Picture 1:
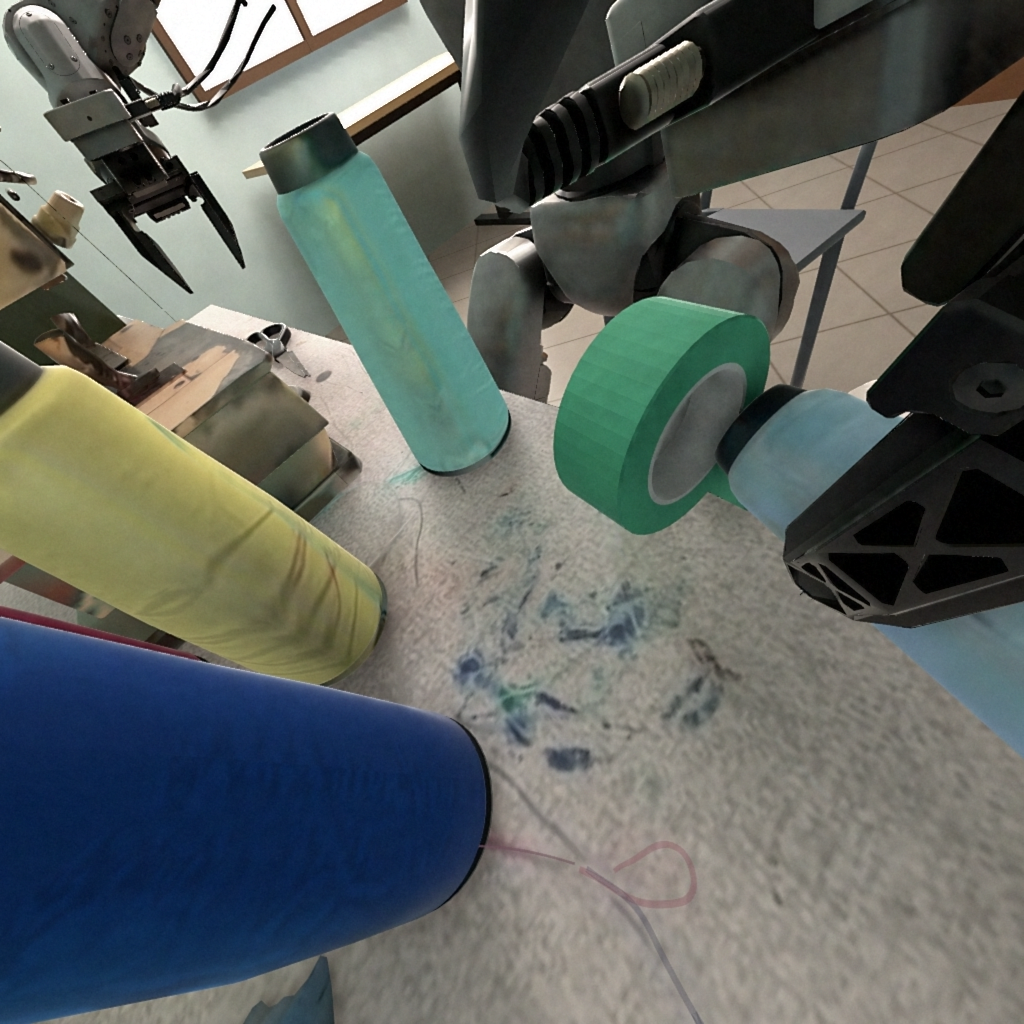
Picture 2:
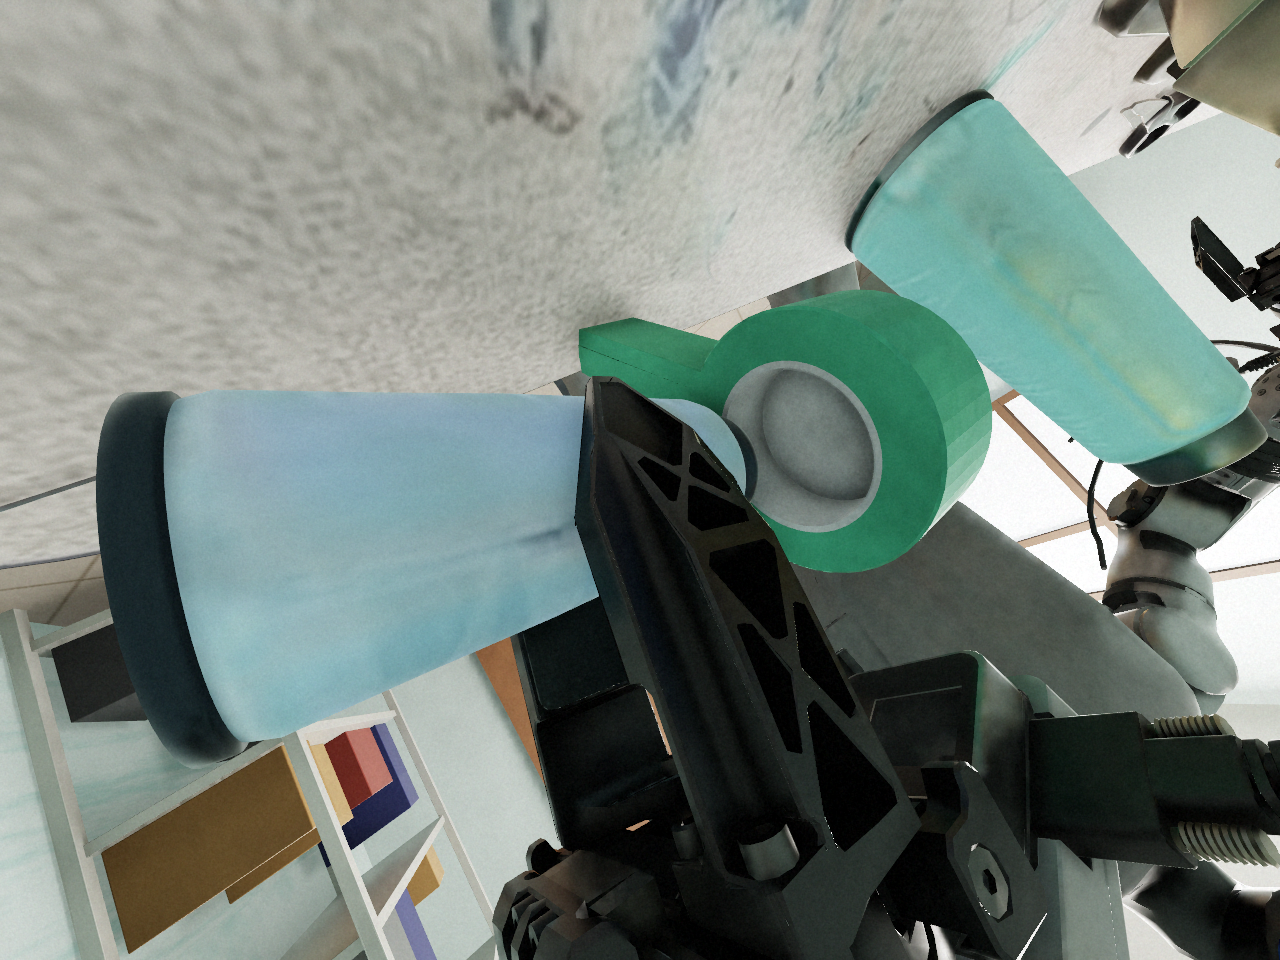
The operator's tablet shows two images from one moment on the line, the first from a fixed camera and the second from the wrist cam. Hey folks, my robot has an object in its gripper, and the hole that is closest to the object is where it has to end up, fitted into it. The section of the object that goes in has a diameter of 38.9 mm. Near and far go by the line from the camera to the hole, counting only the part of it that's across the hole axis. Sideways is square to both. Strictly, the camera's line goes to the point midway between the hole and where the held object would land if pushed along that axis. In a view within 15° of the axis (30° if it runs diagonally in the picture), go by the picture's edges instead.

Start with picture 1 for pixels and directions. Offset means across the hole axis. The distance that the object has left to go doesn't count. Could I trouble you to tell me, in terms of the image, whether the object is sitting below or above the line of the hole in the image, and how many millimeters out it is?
Above, 9.2 mm
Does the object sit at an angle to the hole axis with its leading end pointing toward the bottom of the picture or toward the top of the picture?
Up
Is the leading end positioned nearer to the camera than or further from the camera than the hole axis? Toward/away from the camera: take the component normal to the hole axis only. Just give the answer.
Further
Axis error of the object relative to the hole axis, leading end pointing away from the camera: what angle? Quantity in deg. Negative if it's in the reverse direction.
-4
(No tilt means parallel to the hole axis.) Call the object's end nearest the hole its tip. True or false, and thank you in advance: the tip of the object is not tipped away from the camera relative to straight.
True
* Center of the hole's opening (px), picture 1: (698, 439)
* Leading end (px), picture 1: (747, 423)
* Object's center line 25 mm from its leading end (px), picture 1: (823, 474)
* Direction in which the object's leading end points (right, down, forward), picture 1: [-0.56, -0.66, 0.49]
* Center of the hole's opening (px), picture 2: (789, 451)
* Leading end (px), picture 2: (720, 466)
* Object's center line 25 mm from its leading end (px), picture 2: (648, 481)
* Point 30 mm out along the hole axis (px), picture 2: (705, 499)
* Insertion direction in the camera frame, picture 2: [0.76, -0.37, 0.54]
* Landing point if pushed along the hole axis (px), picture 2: (726, 463)
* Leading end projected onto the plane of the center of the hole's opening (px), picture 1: (738, 420)
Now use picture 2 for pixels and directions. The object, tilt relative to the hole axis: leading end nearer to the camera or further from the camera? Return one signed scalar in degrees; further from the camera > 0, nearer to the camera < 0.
+4
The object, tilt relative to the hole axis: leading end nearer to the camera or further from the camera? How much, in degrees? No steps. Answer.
4° further
